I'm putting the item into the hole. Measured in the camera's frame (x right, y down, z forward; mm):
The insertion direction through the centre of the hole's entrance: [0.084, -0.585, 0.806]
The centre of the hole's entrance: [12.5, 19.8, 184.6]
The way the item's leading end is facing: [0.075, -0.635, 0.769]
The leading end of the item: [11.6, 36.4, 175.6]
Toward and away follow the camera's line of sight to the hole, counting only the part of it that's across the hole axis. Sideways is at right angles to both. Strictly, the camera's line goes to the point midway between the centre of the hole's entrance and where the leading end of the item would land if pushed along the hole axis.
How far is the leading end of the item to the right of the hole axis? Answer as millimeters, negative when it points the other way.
0
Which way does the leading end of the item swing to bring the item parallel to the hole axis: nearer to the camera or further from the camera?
further
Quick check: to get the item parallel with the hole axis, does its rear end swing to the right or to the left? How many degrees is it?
0°
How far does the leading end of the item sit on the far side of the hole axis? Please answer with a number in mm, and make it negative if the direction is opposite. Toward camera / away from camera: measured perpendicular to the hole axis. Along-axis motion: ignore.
8
